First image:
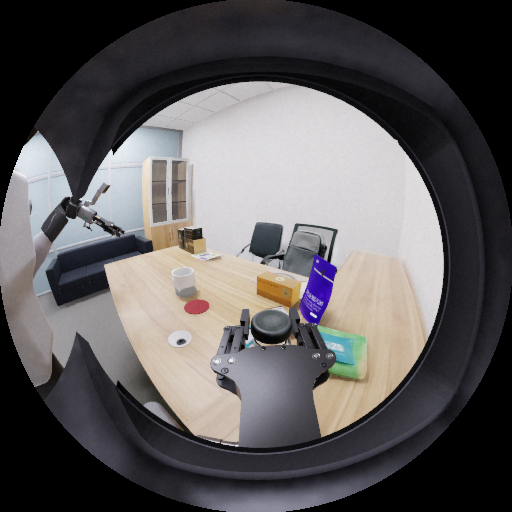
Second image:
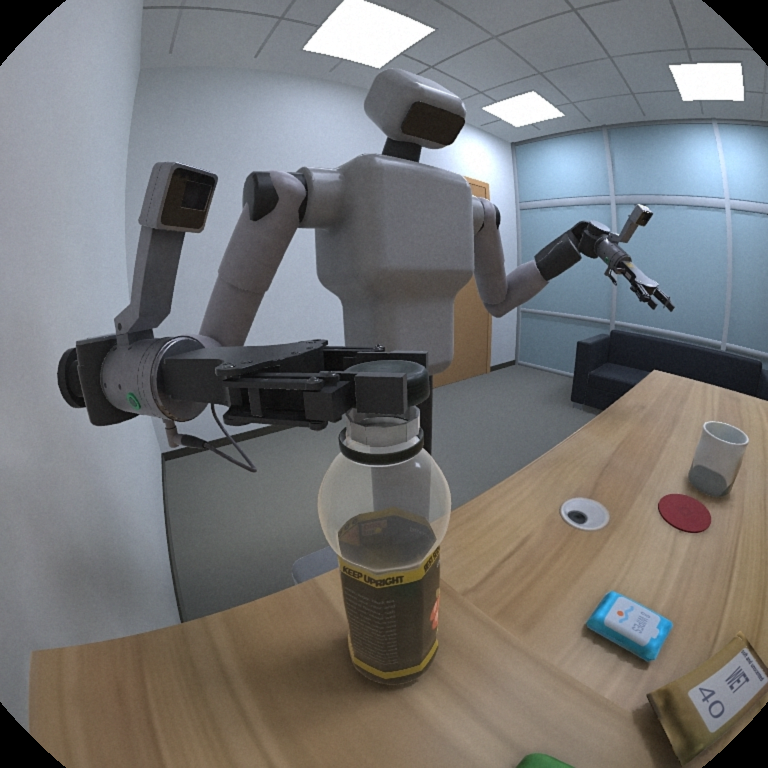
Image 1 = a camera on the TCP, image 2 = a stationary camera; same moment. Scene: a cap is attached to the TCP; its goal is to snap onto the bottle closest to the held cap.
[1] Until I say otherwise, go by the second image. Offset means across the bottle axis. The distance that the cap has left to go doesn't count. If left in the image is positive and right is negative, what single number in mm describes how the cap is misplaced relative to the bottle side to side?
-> -2 mm

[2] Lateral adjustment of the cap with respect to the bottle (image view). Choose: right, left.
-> Left

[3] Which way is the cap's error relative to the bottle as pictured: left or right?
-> Right
